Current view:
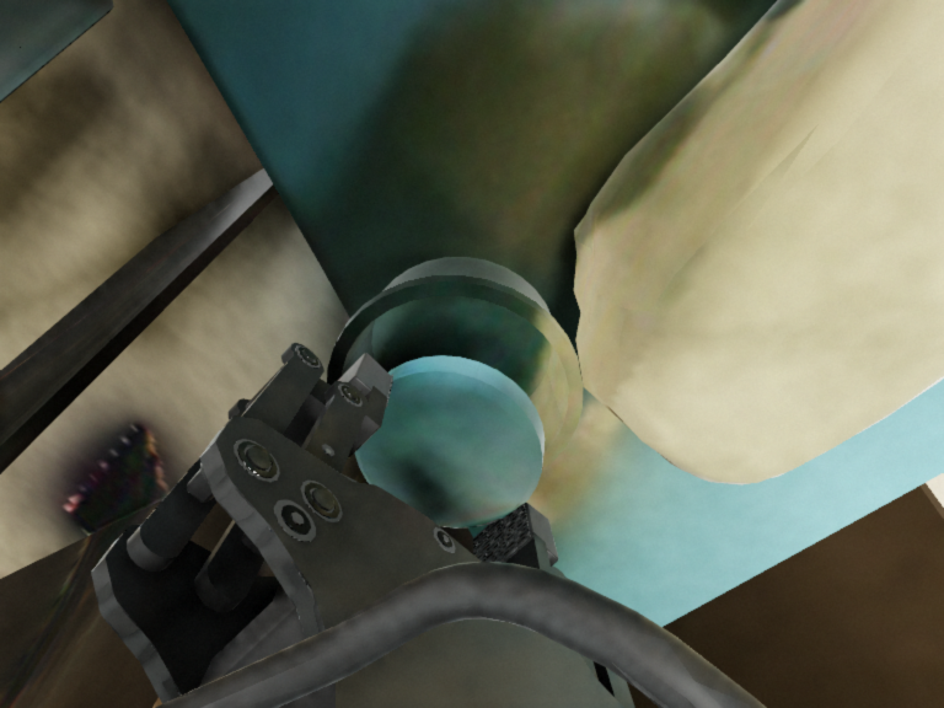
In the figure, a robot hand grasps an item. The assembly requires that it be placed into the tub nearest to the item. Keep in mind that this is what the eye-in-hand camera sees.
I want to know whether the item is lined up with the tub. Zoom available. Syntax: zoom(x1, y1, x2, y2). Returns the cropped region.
zoom(220, 50, 720, 550)
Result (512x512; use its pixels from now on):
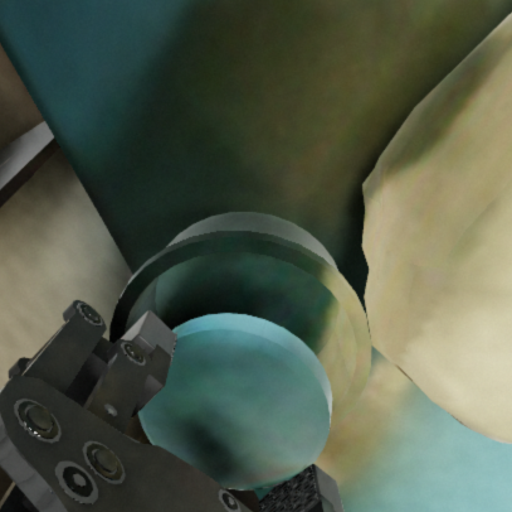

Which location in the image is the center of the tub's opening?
(239, 356)

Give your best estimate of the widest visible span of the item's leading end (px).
184 px

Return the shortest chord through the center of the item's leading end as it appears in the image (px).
148 px

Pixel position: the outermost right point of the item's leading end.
(329, 409)

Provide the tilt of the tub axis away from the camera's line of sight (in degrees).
35°

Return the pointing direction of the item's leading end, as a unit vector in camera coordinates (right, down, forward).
[0.16, -0.48, 0.86]

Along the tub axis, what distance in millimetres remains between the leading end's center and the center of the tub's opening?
28.5 mm

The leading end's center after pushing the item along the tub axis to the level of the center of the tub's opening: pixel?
(247, 326)

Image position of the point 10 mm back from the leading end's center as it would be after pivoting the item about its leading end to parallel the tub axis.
(235, 418)

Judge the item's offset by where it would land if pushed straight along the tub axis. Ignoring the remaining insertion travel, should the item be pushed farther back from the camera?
Yes.

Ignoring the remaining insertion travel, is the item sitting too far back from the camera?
No.

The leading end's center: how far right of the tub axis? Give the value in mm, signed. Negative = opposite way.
+1.0

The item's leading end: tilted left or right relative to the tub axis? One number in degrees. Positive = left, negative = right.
-6

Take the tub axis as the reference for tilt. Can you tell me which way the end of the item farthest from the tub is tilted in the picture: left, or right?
Left

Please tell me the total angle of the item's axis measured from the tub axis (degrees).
6°
